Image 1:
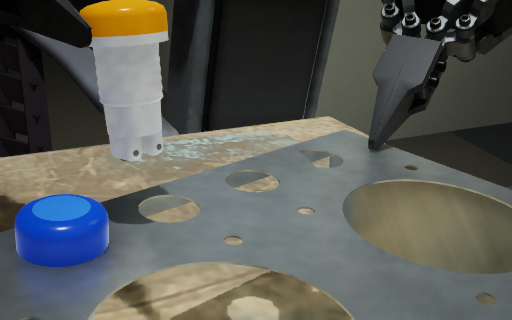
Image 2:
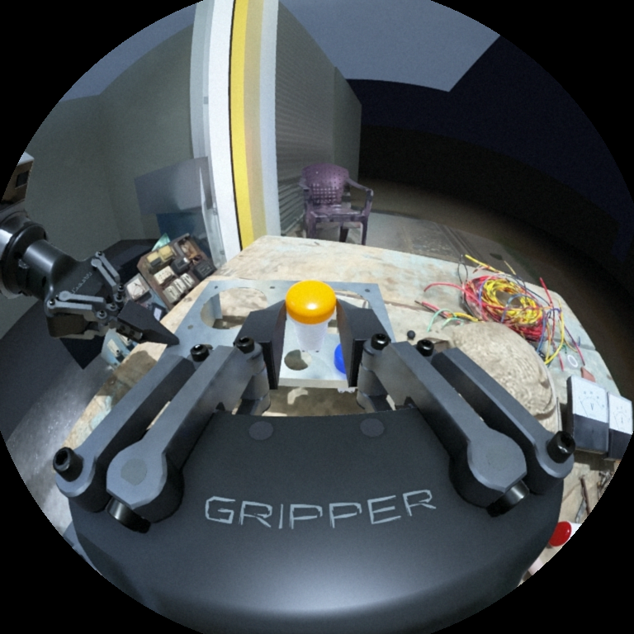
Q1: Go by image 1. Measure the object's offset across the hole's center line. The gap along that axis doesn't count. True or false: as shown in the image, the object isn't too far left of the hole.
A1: False
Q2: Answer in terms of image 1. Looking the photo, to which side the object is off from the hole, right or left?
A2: Left
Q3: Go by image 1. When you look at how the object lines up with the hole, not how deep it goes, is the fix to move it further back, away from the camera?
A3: Yes
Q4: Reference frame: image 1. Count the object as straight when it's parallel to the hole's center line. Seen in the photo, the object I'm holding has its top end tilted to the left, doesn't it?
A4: Yes
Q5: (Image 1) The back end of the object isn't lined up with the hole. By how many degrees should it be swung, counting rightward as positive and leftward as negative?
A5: +6°
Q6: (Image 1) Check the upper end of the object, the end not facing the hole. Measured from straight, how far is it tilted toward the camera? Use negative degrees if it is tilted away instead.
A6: -7°
